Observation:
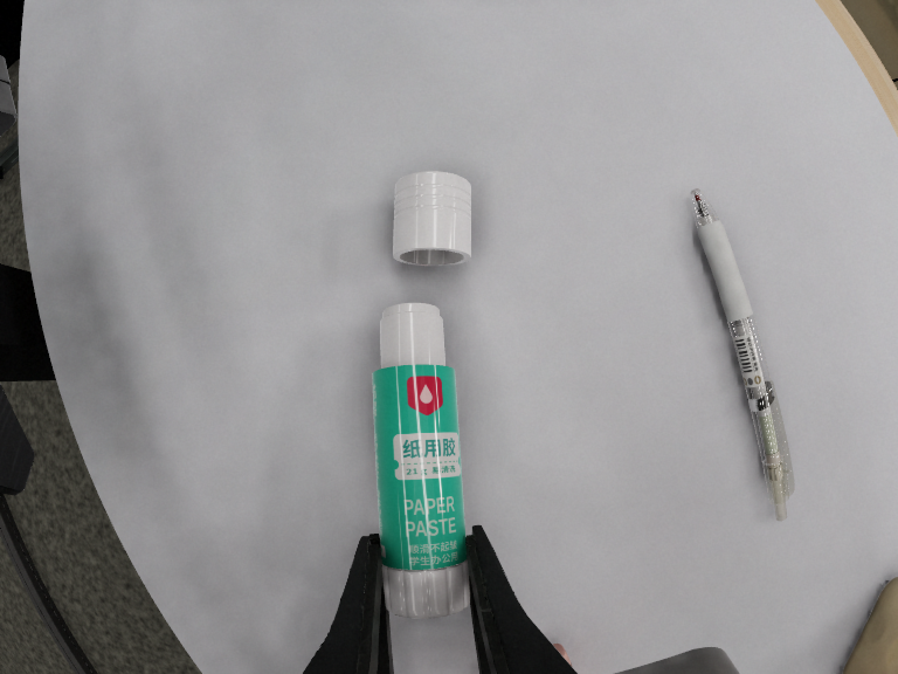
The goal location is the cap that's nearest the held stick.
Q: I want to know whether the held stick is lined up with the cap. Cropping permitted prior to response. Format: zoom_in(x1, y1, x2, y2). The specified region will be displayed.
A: zoom_in(180, 160, 600, 580)
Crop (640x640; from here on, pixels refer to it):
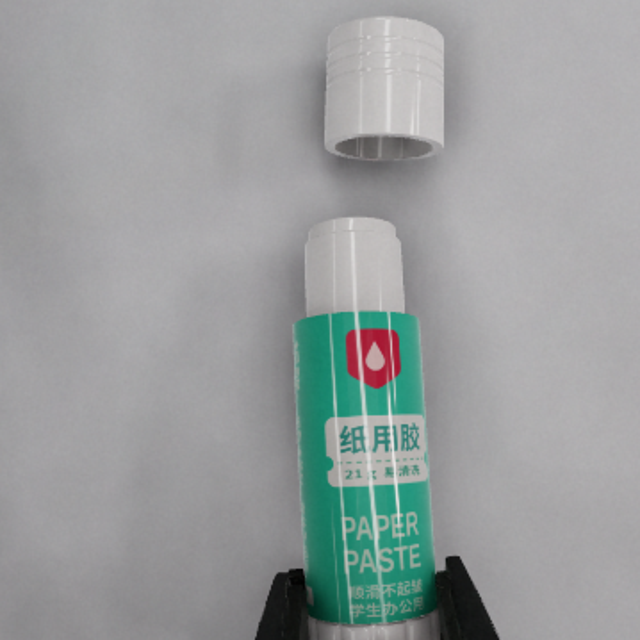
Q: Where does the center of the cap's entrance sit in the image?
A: [384, 148]
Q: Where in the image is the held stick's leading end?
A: [352, 230]
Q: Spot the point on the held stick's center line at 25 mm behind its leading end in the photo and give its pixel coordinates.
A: [357, 352]
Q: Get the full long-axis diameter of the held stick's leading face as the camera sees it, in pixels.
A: 86
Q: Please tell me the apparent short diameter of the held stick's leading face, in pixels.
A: 27
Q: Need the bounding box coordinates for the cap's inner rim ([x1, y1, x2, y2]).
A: [334, 136, 433, 159]
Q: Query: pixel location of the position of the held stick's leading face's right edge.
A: [395, 229]
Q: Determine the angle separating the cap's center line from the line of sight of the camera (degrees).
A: 76.5
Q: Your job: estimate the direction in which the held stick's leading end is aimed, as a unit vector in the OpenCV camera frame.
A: [-0.06, -0.96, 0.26]
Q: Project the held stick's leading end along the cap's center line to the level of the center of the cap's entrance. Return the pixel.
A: [353, 144]
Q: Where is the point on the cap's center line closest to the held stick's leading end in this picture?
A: [382, 233]
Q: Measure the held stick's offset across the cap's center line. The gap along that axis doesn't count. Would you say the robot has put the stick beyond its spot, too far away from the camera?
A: No
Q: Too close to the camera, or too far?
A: Too close.
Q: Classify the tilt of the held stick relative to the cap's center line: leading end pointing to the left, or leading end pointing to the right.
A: left
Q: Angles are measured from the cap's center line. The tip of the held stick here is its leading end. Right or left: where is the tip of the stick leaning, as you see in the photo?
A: left
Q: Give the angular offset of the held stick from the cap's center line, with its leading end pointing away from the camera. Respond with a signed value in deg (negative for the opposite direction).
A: 11.4
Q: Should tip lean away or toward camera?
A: toward
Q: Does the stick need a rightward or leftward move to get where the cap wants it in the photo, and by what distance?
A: Rightward, 6 mm
